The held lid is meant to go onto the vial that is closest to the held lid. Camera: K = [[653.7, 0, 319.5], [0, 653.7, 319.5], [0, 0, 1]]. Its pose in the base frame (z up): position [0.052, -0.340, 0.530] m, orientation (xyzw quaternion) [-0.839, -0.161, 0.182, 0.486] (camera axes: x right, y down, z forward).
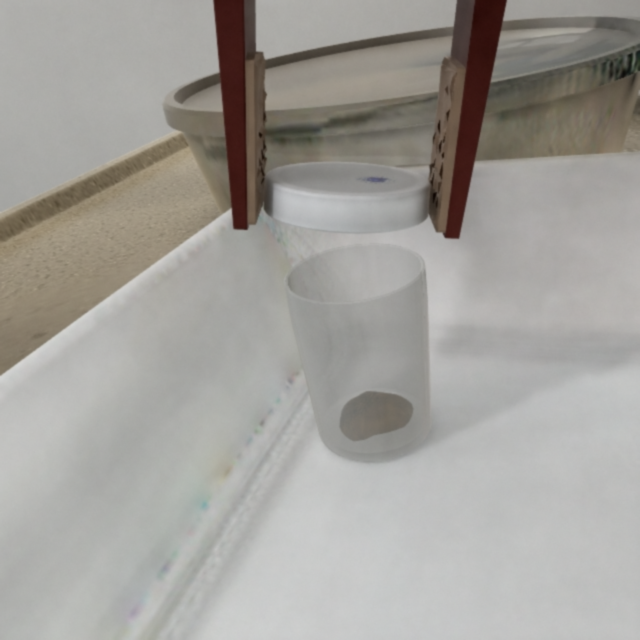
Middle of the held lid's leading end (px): [345, 210]
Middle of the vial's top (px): [353, 270]
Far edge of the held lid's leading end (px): [342, 191]
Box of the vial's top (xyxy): [283, 242, 425, 303]
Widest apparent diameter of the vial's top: 142 px
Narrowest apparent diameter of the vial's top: 57 px
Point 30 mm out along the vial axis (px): [338, 164]
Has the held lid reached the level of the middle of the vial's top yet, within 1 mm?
No
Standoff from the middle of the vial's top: 17.5 mm
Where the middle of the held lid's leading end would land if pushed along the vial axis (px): [353, 270]
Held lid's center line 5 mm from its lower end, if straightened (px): [343, 192]
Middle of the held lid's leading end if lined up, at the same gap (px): [345, 210]
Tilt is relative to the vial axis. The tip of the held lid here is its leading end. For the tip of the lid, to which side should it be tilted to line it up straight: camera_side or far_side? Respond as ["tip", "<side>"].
["tip", "far_side"]
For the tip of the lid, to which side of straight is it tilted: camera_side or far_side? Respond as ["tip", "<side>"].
["tip", "camera_side"]
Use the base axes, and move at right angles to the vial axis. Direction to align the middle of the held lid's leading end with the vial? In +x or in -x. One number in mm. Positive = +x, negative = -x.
-0.1
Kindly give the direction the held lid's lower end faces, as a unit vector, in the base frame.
[-0.13, -0.14, -0.98]
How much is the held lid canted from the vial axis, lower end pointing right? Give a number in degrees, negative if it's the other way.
-11
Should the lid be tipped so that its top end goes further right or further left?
left
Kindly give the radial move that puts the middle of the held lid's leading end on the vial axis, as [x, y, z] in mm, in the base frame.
[-0.1, -0.1, 0.0]
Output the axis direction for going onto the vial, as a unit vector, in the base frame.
[0.00, 0.00, -1.00]
